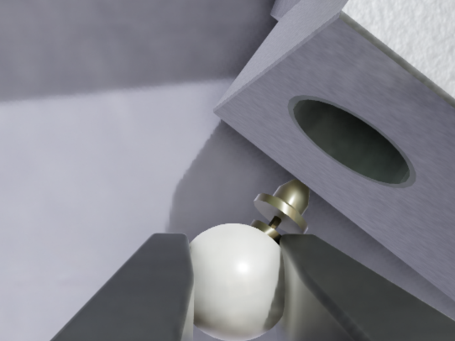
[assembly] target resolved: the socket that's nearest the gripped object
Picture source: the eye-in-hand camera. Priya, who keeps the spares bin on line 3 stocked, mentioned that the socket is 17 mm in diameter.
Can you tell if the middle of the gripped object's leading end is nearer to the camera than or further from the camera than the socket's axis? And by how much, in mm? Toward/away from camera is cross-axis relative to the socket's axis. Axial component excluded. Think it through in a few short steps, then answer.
Leading end at (302, 184), socket at (349, 142)
Gap along the axis ≈ 11.2 mm
Pushed straight in, it lands at (353, 110)
Its miss has a component of 28.5 px nearer to the camera
Scale that way ≈ 2.99 px/mm
Offset = 28.5 / 2.99 = 9.5 mm
Final answer: nearer, 9.5 mm

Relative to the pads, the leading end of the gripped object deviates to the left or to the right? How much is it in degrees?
right, 36°

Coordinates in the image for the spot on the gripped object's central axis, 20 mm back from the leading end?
(203, 325)

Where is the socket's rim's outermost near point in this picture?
(364, 121)

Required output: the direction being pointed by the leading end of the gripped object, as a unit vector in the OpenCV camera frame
[0.60, -0.76, 0.27]

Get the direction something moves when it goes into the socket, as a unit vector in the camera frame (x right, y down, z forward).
[0.59, -0.76, 0.26]
